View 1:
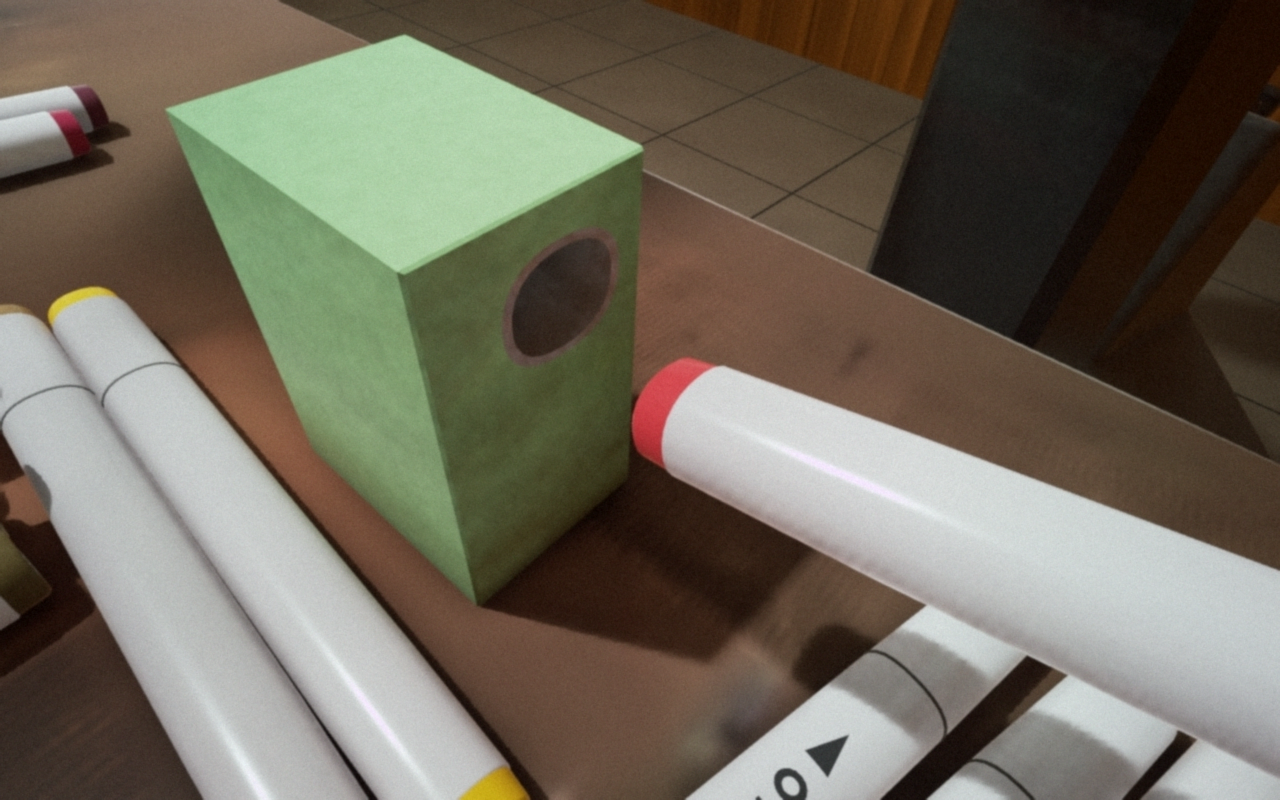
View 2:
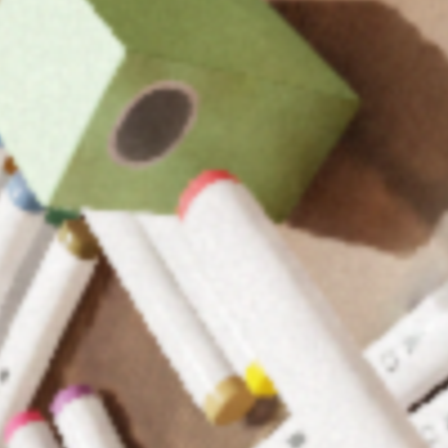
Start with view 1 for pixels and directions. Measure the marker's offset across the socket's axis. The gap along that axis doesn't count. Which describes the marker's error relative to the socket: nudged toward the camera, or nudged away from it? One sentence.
It's nudged away from the camera.
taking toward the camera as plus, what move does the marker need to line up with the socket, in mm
+1.3 mm
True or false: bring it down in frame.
False
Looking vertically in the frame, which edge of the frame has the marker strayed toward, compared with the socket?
The bottom edge
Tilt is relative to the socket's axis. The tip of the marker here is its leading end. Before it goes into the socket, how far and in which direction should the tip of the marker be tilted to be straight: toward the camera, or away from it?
7° toward the camera
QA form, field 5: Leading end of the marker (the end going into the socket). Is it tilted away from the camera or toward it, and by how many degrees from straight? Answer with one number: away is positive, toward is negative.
7°
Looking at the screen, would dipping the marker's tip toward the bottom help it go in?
No
